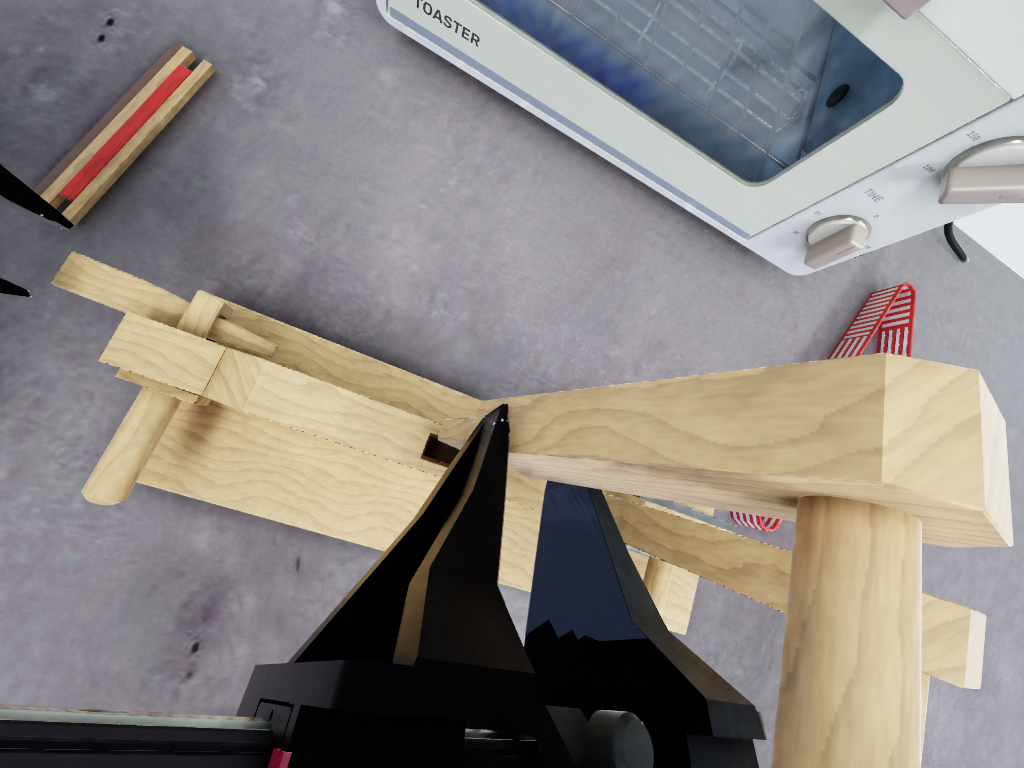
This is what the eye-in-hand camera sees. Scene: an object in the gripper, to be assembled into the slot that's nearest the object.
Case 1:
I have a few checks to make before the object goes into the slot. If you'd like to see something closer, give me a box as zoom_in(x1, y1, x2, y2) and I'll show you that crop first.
zoom_in(400, 320, 590, 510)
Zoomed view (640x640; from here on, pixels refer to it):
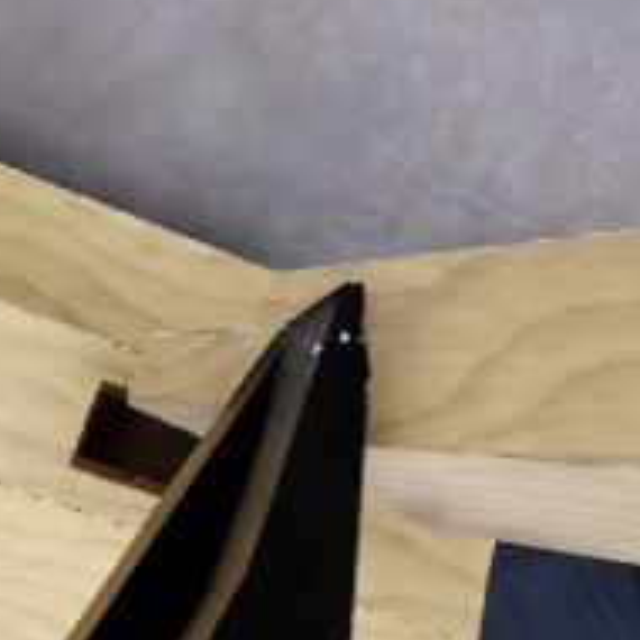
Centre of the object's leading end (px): (207, 398)
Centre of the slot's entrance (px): (170, 452)
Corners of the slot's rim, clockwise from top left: (103, 382), (265, 441), (236, 521), (71, 465)
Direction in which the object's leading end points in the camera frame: [-0.55, 0.09, 0.83]

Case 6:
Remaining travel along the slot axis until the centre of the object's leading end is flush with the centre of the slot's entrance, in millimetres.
Hard to tell when looking along the axis: probably 0 to 11 mm. A look from the side would settle it.
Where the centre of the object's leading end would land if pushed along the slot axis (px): (199, 397)
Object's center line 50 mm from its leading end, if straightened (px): (302, 410)

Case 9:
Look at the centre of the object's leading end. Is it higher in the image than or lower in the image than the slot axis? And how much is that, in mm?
Higher, 7.3 mm

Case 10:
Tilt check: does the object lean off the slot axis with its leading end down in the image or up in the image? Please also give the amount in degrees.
0°

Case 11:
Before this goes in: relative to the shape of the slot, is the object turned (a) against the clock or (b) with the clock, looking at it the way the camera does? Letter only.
b

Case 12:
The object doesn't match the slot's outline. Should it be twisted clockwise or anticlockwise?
anticlockwise

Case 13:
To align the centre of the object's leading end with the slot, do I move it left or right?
Left

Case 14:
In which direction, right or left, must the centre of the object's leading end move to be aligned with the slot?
Left

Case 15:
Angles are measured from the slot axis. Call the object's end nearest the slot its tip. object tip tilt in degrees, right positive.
-16

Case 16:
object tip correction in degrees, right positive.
16
